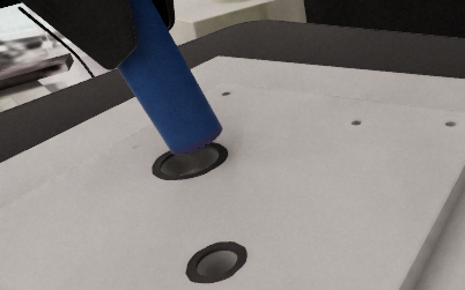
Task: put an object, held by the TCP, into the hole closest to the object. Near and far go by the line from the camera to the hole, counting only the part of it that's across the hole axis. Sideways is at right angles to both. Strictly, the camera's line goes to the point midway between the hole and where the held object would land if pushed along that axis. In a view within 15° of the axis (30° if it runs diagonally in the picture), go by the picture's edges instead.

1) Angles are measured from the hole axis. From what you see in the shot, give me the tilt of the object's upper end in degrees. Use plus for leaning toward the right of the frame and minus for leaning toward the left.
-12°

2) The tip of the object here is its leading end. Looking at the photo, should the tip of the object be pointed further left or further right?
It should be pointed further left.

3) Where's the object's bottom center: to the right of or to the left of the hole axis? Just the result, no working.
right

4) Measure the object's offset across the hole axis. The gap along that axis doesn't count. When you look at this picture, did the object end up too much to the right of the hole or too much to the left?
right

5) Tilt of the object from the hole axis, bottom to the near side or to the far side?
near side

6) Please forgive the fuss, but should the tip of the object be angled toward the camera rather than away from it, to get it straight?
No
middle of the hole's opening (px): (189, 160)
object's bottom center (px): (198, 141)
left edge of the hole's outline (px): (159, 168)
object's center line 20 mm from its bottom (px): (161, 79)
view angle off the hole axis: 63 deg
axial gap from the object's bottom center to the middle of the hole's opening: 5.2 mm
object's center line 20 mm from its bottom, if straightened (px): (177, 76)
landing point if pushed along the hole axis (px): (202, 155)
